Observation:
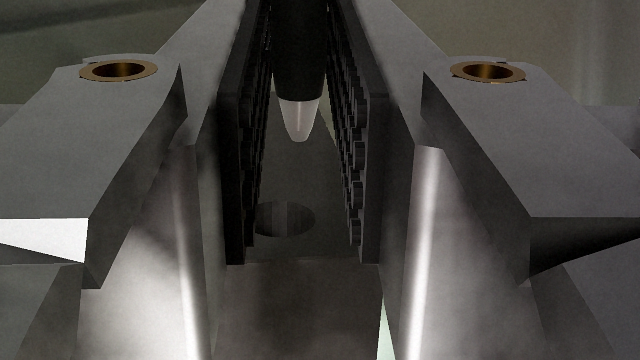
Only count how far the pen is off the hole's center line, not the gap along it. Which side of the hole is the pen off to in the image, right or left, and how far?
Right, 4.1 mm
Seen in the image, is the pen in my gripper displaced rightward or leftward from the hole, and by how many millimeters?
Rightward, 4.1 mm
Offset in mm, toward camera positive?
-2.5 mm
